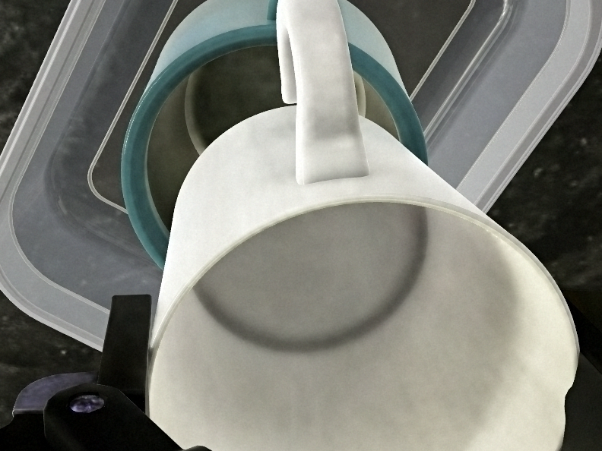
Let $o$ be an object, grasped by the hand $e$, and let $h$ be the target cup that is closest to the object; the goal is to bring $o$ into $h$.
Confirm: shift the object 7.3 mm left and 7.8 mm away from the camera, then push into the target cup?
No. That move goes the wrong way. Swing the object's tail end 5.7° left and 2.6° away from the camera, pivoting on its leading end. Shift the object 7.3 mm left and 7.8 mm toward the camera. Then guide it straight in.

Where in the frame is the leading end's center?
(301, 232)

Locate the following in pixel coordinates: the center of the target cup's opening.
(272, 182)

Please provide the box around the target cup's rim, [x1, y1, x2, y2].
[133, 40, 415, 306]

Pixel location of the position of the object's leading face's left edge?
(172, 239)

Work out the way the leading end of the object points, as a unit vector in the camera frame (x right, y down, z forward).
[-0.03, -0.37, 0.93]

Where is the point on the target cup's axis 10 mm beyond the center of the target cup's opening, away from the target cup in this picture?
(272, 195)

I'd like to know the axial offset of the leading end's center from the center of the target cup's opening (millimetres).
16.4 mm

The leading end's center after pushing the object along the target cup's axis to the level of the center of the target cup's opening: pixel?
(300, 208)
